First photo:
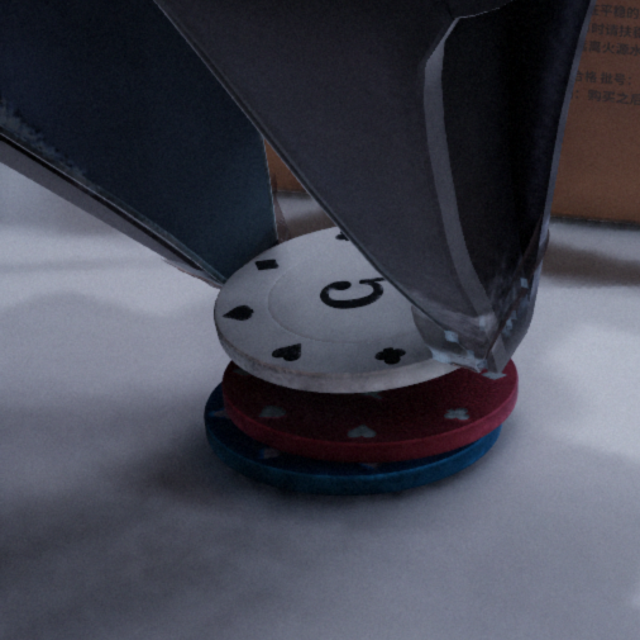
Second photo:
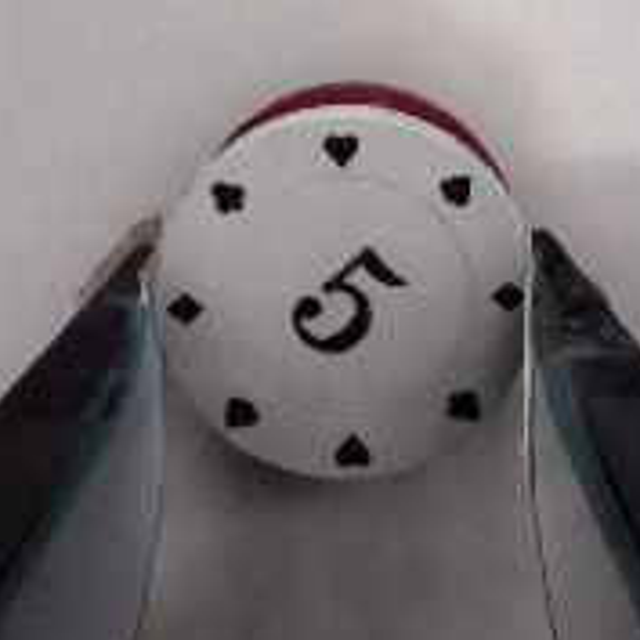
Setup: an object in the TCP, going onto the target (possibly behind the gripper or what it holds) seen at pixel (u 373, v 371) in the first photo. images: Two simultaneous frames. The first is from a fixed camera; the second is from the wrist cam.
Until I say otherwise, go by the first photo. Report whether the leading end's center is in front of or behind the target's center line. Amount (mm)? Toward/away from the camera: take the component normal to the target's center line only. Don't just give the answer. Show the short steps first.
The first photo: leading end at (371, 309), target at (373, 371)
The second photo: leading end at (347, 285), target at (351, 259)
Let g be the gap along the axis, d the offset away from the first photo's camera, and s the offset to the right in the first photo
s ≈ 0.1 mm
In the first photo it looks 8.1 mm out along the axis: 0.9 g + 0.44 d = 8.1
In the second photo it looks 2.5 mm out along the axis: 0.32 g - 0.68 d - 0.66 s = 2.5
Solving: g = 8.8 mm, d = 0.4 mm
Answer: 0.4 mm behind

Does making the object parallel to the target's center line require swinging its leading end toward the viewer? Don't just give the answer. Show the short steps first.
Leading end at (371, 309)
10 mm back along its center line: (359, 241)
If it were straight, that would be at (368, 236)
The difference has a component of 3.3 px toward the viewer
At about 2.81 px/mm, that's 3.3 / 2.81 = 1.2 mm
Its tail end leans asin(1.2 / 10) = 7° that way, so its leading end points away from the viewer
Answer: yes
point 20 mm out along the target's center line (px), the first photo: (366, 229)
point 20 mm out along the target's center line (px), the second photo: (344, 334)
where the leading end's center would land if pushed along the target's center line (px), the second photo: (350, 255)
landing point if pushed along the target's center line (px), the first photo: (374, 370)
